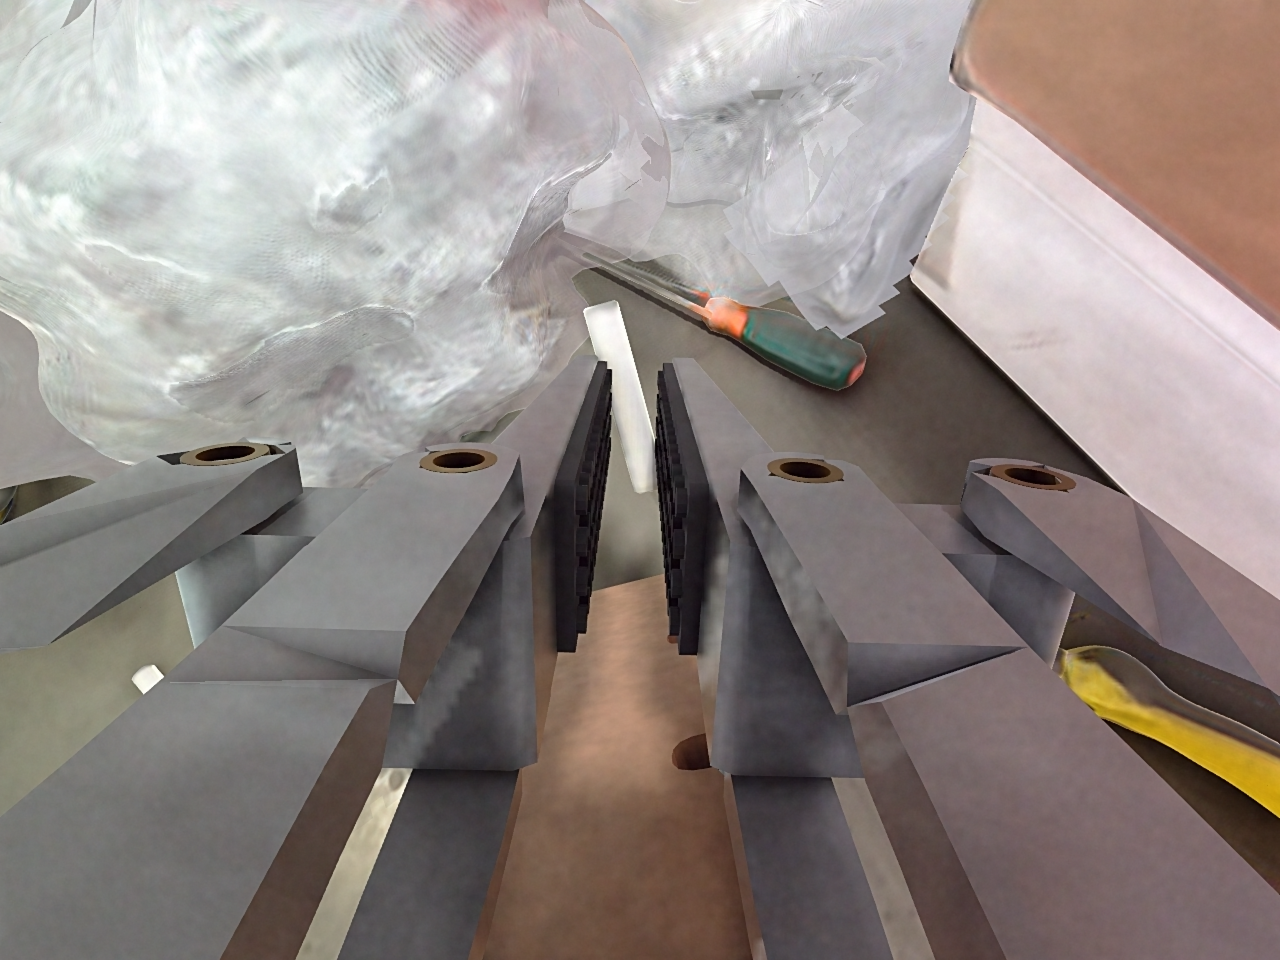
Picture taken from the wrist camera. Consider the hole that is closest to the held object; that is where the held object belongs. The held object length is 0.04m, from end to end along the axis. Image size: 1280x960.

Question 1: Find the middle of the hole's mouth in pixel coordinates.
[689, 633]
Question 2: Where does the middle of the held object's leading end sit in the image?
[650, 488]
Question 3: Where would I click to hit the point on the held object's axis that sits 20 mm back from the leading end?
[626, 400]
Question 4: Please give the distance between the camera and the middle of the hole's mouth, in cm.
15.0 cm
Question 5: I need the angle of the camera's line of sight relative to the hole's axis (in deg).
71
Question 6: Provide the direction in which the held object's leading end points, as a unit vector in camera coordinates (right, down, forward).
[0.26, 0.93, 0.26]
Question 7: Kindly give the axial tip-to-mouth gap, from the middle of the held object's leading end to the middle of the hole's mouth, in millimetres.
35.4
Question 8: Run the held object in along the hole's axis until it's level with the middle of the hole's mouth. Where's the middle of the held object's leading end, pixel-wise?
[690, 639]
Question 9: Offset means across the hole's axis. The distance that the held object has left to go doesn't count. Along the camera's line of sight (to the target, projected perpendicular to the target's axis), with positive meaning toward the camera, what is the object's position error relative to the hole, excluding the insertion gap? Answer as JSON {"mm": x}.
{"mm": 3.8}
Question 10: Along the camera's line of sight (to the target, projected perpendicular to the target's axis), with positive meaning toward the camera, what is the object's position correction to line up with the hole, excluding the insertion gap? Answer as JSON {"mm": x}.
{"mm": -3.8}
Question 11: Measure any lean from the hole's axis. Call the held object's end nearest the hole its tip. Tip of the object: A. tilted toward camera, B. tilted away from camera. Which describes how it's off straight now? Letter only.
B
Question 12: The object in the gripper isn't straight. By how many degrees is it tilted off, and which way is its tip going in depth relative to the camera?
10°, tip away from the camera
